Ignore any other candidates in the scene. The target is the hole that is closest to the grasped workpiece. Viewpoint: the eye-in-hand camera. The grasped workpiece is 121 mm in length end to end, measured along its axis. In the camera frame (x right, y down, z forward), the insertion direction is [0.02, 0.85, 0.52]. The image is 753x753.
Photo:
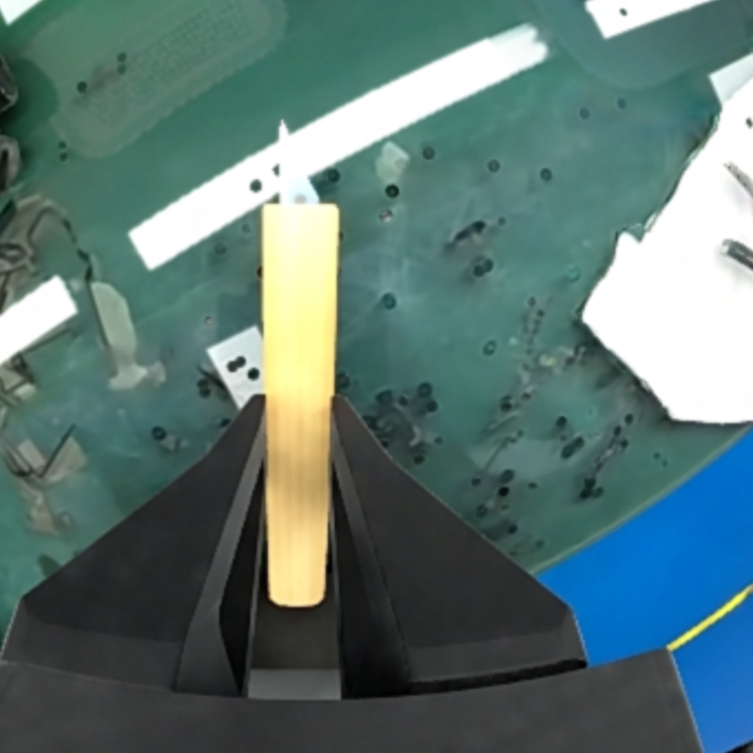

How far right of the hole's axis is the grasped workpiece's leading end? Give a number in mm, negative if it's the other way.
0
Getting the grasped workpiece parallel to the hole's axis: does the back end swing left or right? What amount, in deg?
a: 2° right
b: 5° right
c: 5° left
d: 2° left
d
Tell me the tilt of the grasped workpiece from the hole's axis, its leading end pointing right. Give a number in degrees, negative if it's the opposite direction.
-2
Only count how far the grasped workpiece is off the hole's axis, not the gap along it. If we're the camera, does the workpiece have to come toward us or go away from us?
away from us
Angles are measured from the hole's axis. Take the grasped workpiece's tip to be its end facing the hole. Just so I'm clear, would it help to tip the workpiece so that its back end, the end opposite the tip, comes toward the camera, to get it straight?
Yes
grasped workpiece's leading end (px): (296, 600)
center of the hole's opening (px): (296, 597)
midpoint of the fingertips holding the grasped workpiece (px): (298, 415)
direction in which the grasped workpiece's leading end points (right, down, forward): [-0.01, 0.96, 0.26]
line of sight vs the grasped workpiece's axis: 45°
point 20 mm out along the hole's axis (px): (295, 560)
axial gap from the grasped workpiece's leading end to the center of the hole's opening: 3 mm
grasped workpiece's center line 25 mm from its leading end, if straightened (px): (295, 551)
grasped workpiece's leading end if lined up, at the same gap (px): (296, 593)
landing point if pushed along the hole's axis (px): (296, 604)
